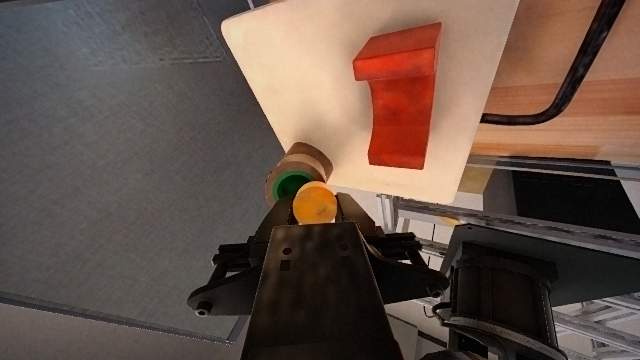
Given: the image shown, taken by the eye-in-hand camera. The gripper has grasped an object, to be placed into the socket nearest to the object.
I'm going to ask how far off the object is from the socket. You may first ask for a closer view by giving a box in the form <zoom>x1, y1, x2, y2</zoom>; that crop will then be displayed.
<zoom>270, 110, 420, 260</zoom>
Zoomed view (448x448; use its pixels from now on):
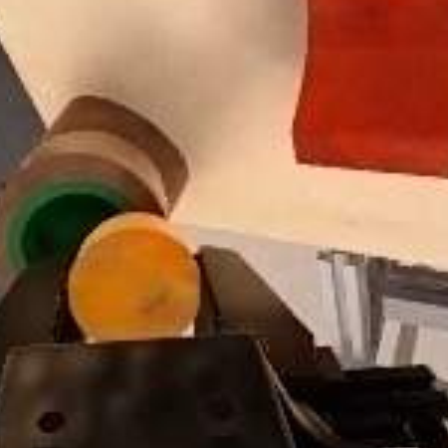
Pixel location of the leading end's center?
(134, 265)
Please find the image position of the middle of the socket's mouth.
(77, 244)
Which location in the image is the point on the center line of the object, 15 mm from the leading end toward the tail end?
(134, 279)
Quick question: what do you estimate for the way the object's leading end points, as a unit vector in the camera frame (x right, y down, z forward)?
[-0.03, -0.12, 0.99]
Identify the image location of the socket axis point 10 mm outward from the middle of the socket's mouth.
(73, 260)
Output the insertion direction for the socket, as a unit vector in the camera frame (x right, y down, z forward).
[-0.01, -0.30, 0.95]
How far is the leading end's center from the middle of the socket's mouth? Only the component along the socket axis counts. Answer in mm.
5.3 mm
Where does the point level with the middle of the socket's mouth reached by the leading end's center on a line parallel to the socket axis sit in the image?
(134, 256)
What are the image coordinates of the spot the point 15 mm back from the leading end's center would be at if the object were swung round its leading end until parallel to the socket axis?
(133, 291)
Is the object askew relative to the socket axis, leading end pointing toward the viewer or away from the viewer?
away
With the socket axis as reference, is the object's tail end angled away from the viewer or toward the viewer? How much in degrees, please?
toward, 10°
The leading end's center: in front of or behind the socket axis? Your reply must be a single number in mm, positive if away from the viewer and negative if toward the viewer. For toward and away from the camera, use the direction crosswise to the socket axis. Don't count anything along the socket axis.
+0.7
